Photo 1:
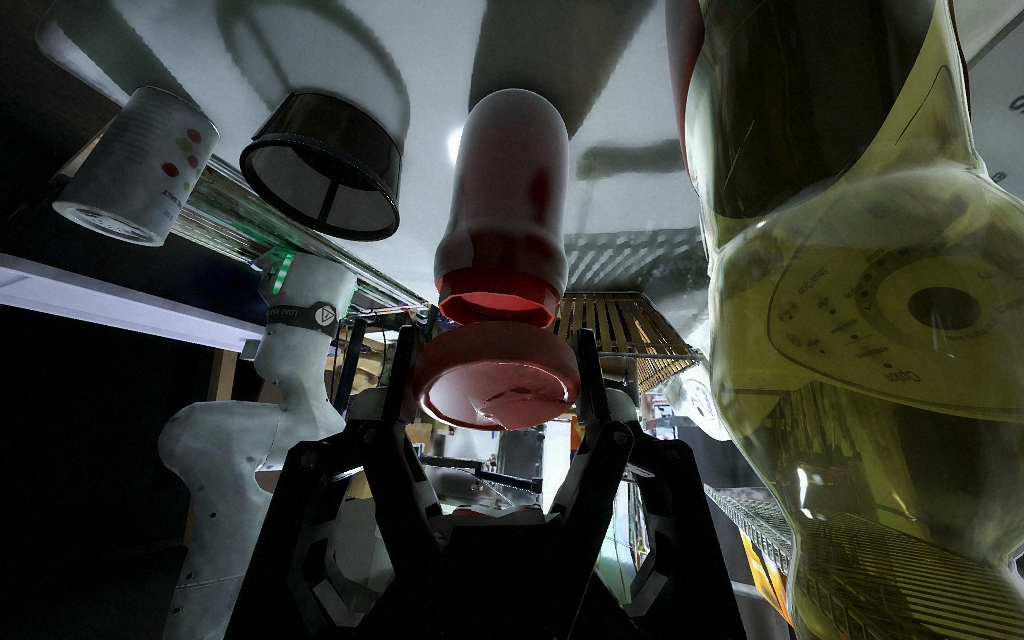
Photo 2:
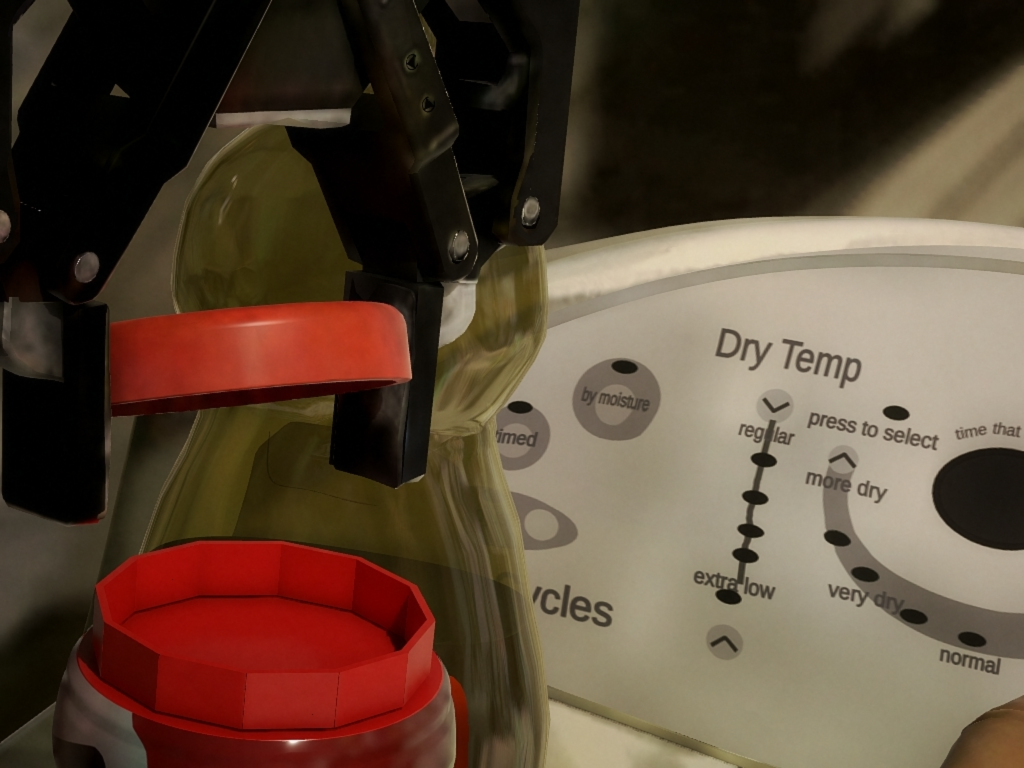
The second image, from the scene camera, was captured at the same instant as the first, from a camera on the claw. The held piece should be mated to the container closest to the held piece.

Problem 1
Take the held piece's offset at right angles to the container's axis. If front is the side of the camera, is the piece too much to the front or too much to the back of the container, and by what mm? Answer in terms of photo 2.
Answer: Too much to the back, 16 mm.
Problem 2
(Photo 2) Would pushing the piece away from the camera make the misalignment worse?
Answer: Yes
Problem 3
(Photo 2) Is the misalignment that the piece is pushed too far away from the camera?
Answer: Yes
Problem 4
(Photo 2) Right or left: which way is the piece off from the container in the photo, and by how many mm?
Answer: Left, 9 mm
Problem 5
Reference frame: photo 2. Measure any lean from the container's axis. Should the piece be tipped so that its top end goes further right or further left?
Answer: right
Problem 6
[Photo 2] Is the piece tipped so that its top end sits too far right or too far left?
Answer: left
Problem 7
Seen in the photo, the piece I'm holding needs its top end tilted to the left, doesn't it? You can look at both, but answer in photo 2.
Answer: No
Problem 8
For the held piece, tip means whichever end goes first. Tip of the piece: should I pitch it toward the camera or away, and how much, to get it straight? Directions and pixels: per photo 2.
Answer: Away, 20.8°
